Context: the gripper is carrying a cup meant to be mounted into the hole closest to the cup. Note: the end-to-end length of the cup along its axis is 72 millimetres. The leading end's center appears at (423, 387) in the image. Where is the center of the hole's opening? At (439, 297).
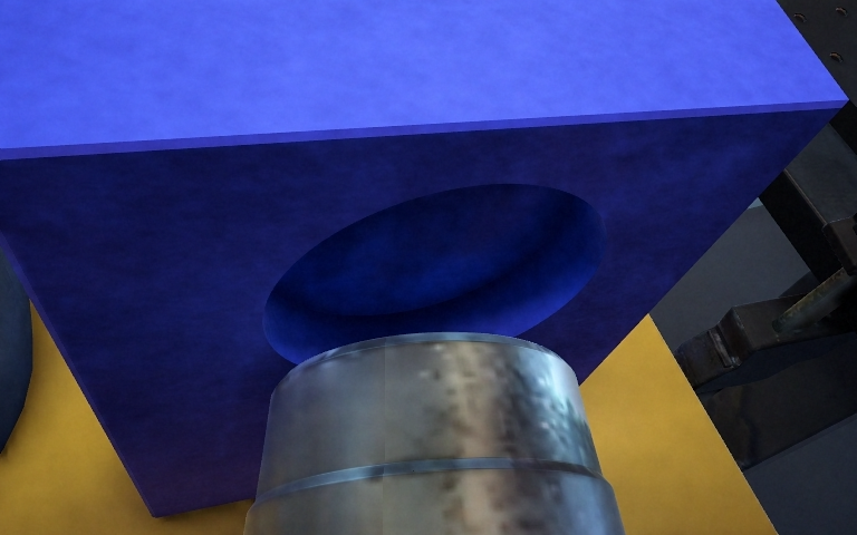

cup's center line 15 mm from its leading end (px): (429, 482)
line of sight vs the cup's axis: 72°
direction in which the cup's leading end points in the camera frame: [-0.06, -0.88, 0.46]
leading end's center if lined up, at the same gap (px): (451, 340)

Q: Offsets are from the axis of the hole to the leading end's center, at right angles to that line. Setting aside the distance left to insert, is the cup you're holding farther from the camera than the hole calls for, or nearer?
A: Farther

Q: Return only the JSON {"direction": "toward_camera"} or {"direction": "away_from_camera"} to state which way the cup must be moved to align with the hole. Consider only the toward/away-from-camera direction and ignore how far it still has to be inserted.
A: {"direction": "toward_camera"}

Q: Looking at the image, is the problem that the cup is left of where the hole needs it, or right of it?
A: It's left of it.

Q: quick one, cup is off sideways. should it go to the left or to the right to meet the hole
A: to the right

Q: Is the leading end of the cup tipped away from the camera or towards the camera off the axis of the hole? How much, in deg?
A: 1° towards

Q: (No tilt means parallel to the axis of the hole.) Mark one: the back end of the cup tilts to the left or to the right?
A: left
